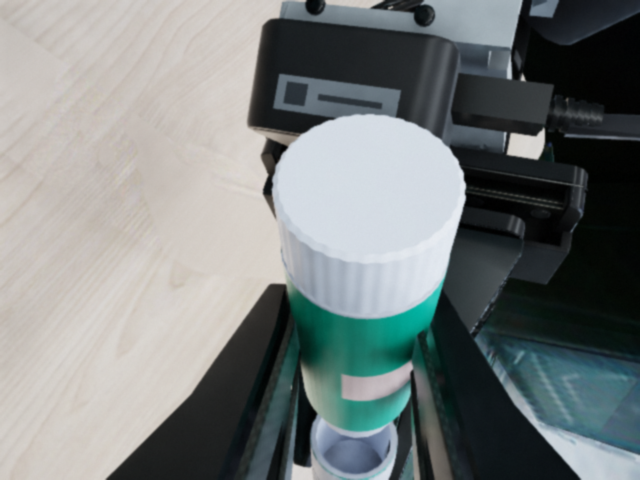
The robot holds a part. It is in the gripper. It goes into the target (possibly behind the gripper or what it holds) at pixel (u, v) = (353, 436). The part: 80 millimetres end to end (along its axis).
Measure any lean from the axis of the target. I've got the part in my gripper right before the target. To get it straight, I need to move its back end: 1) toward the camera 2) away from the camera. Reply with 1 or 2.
2
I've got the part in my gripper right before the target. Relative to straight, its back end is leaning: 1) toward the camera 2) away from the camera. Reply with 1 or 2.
1
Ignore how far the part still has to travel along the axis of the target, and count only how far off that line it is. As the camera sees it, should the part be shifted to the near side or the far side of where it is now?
the far side
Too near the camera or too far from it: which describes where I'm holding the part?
Too near the camera.
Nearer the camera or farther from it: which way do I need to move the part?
Farther from it.
